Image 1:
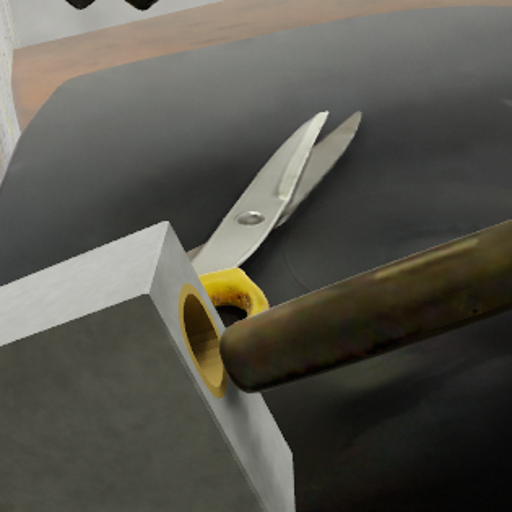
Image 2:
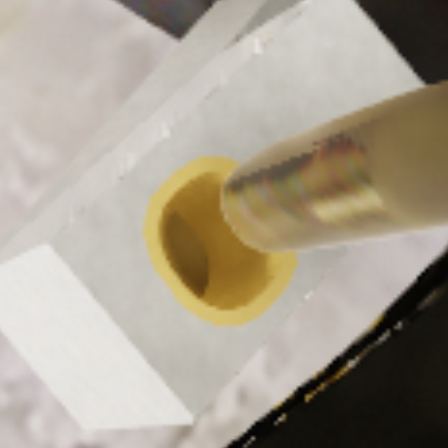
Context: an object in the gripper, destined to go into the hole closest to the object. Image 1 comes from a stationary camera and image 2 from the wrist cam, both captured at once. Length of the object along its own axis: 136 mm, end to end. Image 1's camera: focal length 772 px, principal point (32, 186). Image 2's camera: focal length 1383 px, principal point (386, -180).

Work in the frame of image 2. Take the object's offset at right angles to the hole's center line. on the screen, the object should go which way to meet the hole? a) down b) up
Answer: a
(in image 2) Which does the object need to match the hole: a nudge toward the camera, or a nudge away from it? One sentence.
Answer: It needs a nudge toward the camera.
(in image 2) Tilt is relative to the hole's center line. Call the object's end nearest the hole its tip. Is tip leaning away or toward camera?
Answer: away
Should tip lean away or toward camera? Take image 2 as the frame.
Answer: toward
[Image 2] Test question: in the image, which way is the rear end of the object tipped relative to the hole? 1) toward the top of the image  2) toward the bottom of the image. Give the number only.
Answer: 2
